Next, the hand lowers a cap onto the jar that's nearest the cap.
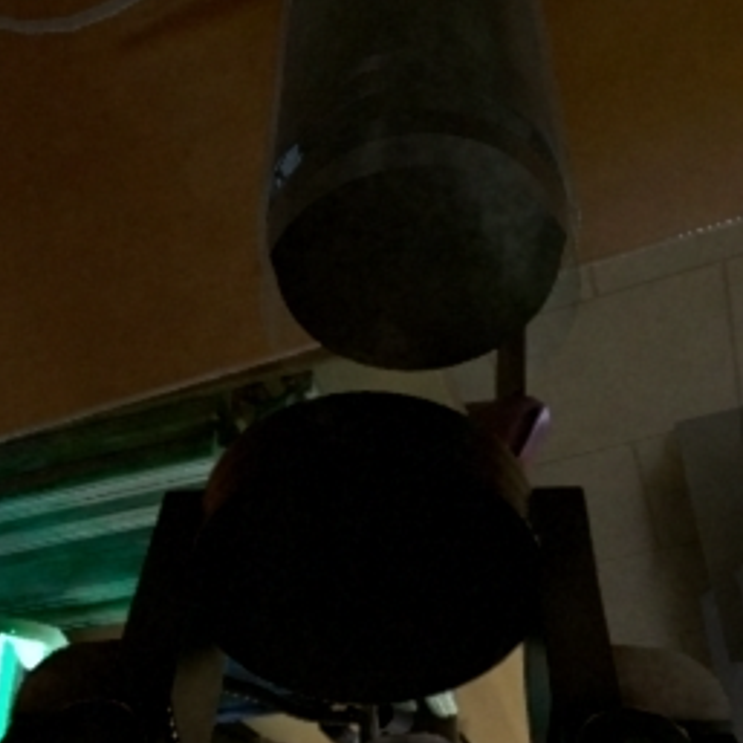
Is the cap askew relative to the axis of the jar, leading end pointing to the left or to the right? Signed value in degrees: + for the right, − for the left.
0
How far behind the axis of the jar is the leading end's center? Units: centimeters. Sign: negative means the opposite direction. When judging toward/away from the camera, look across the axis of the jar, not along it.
2.4
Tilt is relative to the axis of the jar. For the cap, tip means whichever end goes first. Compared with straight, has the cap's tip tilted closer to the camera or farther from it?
Farther from the camera.
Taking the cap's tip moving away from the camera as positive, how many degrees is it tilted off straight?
10°
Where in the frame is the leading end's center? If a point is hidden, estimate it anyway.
(366, 528)
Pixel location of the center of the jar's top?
(416, 266)
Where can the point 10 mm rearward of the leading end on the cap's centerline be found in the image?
(365, 580)
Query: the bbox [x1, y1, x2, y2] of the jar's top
[274, 133, 562, 372]
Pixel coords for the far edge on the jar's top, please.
(414, 372)
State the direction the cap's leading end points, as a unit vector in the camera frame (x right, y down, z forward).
[0.05, -0.70, 0.71]
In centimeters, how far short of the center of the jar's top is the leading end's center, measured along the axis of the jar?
2.4 cm
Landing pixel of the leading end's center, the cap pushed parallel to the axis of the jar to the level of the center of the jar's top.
(368, 401)
